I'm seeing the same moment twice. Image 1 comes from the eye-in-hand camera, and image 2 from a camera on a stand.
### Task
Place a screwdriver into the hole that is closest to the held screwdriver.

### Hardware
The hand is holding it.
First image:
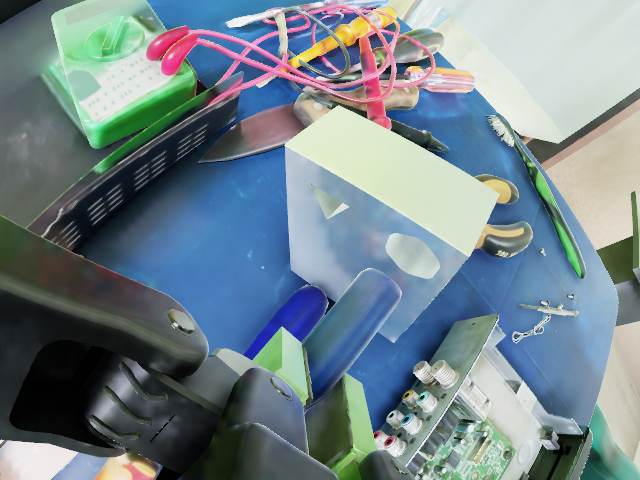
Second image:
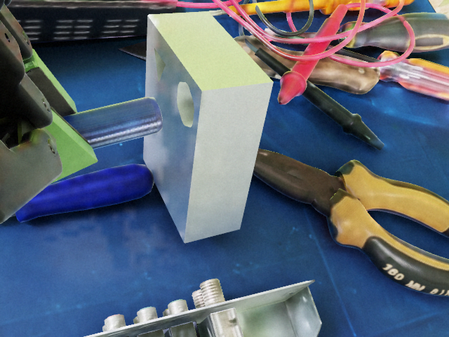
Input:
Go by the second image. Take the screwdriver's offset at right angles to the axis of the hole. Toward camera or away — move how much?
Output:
5.0 mm toward the camera.
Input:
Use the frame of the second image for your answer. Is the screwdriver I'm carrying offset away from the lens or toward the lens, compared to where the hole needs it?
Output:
It's offset away from the lens.
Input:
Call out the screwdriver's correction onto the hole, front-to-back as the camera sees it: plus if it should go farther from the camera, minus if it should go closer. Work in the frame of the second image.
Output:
-5.0 mm
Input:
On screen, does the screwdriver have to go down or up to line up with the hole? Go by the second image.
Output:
Up
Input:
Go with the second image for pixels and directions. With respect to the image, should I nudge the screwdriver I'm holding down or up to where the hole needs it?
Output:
up
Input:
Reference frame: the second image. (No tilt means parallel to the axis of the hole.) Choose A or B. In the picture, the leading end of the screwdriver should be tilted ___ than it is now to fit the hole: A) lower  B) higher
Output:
A
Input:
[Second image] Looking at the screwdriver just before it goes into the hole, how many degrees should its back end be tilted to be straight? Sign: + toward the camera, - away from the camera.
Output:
+6°
